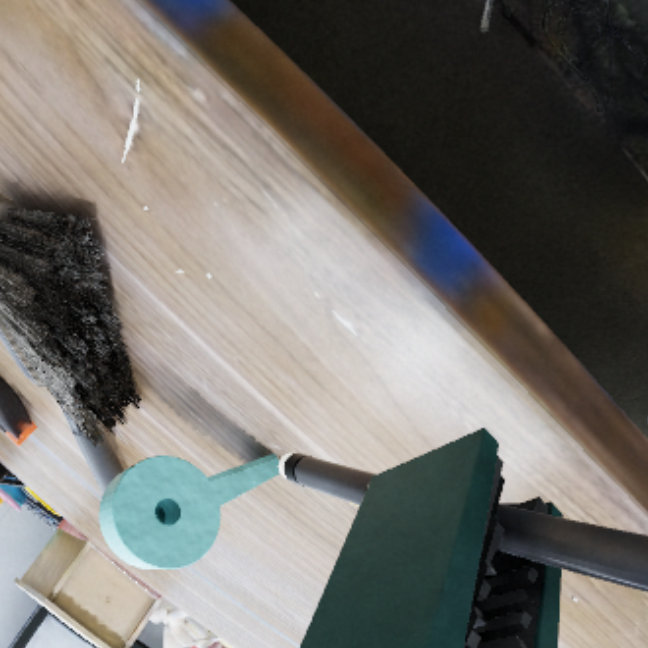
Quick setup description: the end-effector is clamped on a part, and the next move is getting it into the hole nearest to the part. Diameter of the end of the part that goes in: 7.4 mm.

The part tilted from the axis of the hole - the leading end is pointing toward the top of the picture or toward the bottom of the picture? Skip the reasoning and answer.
up
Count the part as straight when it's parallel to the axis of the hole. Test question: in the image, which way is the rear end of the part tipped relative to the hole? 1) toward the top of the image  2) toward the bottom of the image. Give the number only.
2
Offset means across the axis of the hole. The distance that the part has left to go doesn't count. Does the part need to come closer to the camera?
No.
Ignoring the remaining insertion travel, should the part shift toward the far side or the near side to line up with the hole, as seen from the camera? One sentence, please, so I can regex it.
It should shift toward the far side.
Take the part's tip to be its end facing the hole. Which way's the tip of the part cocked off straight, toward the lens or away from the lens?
Away
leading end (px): (288, 465)
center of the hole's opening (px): (168, 512)
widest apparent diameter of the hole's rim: 27 px
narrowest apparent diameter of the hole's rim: 25 px
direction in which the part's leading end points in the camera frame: [-0.59, 0.03, 0.81]
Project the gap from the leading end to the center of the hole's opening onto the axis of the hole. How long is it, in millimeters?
Can't tell exactly at this size: probably 99 to 128 mm. A closer look would help.
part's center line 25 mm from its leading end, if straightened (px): (338, 447)
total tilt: 16°
